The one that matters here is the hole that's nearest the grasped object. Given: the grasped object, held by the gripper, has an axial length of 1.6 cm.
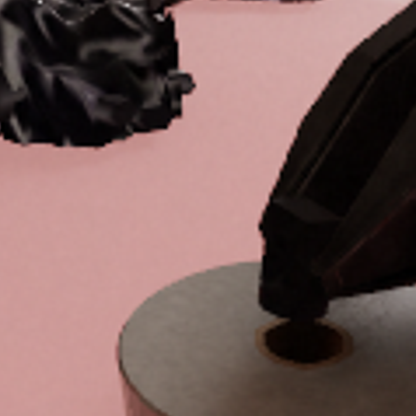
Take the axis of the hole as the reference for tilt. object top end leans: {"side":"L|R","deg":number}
{"side":"R","deg":6}
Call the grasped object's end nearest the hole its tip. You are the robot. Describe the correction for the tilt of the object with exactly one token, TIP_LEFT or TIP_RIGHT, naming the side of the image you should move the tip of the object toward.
TIP_RIGHT
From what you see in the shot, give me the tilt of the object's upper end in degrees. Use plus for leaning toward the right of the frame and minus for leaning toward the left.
6°
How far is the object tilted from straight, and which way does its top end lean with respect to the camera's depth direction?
6 degrees, top end away from the camera
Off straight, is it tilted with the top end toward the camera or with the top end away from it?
Top away
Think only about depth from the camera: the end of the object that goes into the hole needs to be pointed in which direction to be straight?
Away from the camera
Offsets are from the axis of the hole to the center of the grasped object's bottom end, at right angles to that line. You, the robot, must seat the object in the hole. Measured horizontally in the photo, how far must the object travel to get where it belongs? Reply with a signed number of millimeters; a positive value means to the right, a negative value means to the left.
+2.1 mm
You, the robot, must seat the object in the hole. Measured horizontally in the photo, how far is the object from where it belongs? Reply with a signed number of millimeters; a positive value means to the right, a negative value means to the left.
-2.1 mm
